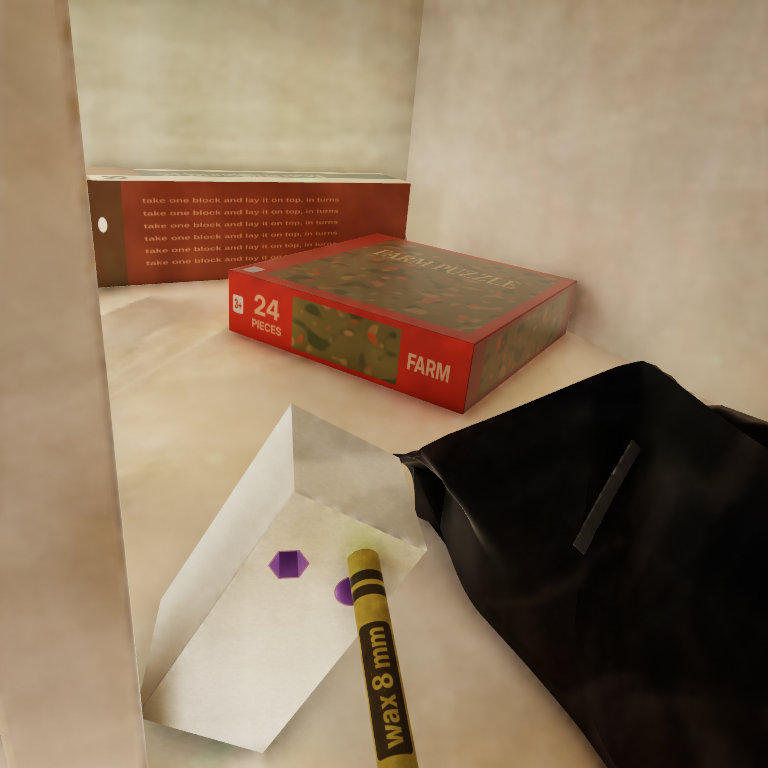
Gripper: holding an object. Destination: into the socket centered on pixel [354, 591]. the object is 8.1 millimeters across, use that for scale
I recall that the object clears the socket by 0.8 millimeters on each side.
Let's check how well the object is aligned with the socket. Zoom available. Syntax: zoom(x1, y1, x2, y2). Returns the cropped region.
zoom(260, 480, 500, 720)
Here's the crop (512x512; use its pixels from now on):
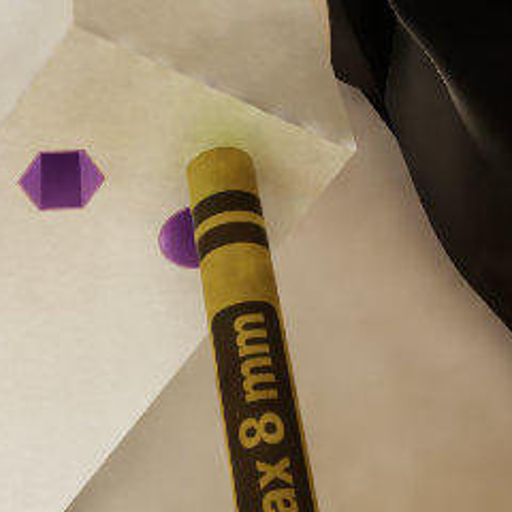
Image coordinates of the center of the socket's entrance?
[200, 236]
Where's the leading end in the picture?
[219, 165]
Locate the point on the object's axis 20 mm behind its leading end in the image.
[245, 323]
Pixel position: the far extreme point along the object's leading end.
[221, 184]
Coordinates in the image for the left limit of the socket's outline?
[162, 244]
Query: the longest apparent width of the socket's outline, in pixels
79
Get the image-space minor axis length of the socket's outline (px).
59
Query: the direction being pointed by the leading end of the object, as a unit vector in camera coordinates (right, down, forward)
[-0.17, -0.65, 0.74]
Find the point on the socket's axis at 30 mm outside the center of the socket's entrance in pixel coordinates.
[230, 439]
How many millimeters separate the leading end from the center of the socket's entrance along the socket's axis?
3.9 mm
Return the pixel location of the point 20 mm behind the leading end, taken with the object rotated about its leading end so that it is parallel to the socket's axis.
[241, 292]
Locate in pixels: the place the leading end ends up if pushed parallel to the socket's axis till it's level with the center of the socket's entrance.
[215, 143]
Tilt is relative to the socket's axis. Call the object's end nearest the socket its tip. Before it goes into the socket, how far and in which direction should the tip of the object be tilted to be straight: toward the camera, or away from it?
15° away from the camera
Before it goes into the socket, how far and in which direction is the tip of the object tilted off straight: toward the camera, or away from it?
15° toward the camera
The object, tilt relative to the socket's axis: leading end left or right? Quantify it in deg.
0 deg
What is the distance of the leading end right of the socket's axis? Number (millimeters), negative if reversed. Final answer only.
3.5
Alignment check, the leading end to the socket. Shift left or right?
Left
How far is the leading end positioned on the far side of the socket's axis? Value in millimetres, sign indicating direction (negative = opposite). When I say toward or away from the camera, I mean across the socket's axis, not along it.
-14.2
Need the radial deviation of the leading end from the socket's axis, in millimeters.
14.6
